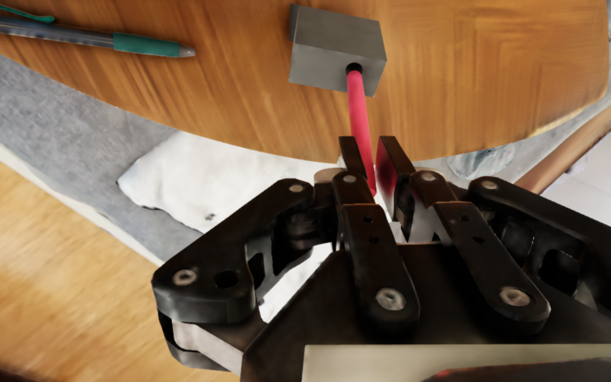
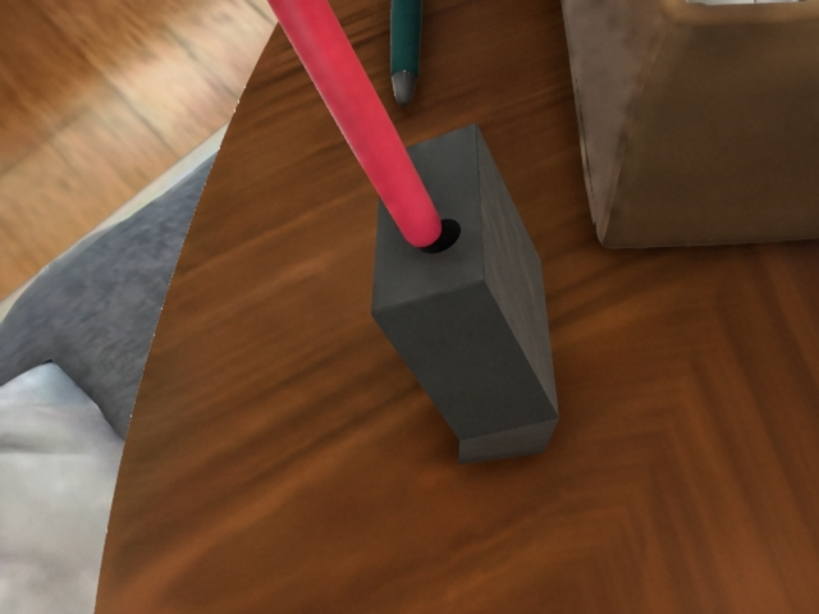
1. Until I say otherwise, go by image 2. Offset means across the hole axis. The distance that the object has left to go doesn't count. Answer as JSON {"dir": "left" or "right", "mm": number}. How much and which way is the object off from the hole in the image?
{"dir": "left", "mm": 2.4}

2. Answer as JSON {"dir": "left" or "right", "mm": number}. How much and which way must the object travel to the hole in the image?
{"dir": "right", "mm": 2.4}

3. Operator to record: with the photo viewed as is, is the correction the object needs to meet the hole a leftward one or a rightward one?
Rightward
